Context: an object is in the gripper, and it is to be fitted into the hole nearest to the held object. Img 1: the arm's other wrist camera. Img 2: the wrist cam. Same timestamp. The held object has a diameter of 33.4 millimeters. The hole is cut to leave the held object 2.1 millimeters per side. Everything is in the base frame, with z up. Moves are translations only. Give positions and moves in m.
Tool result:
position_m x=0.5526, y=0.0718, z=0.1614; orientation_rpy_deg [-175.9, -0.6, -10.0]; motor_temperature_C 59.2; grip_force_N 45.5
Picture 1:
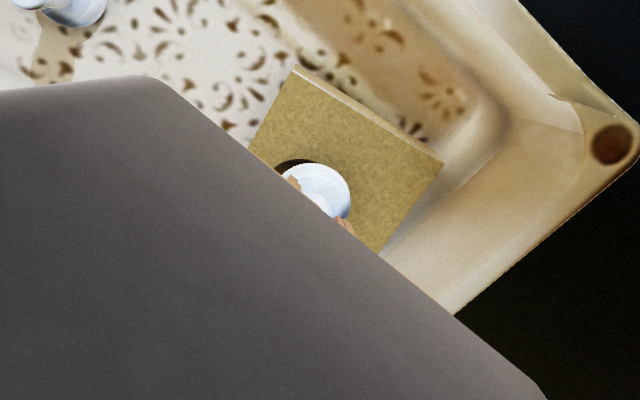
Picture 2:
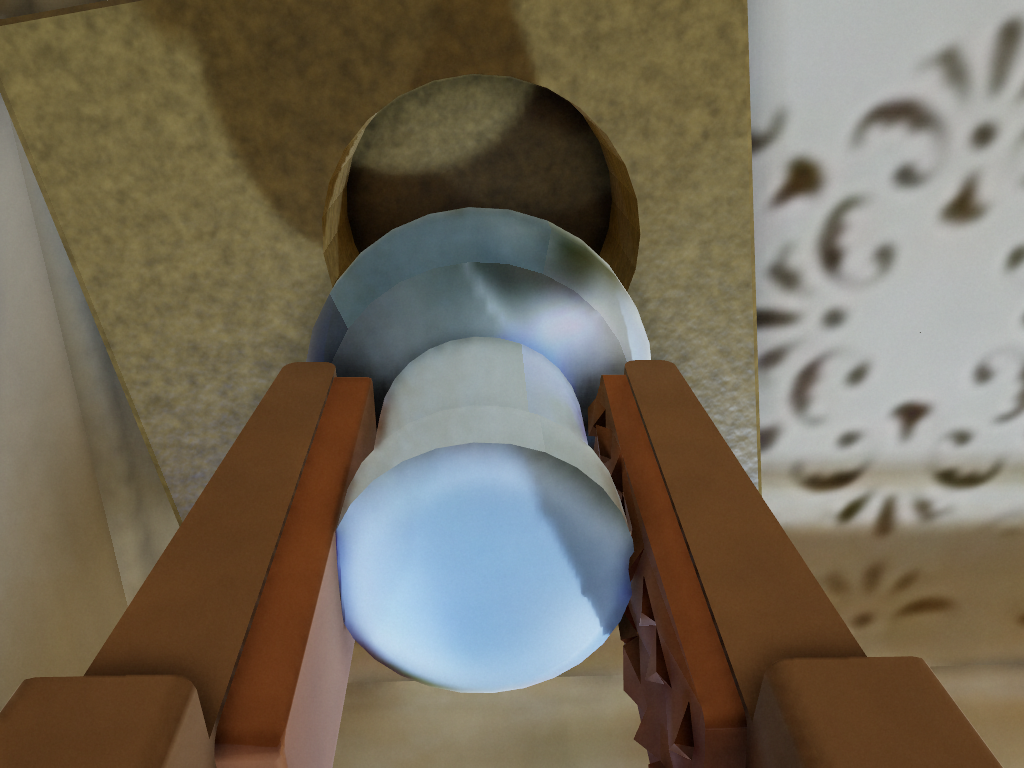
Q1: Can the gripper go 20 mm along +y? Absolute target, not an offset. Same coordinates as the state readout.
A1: x=0.5526, y=0.0918, z=0.1614
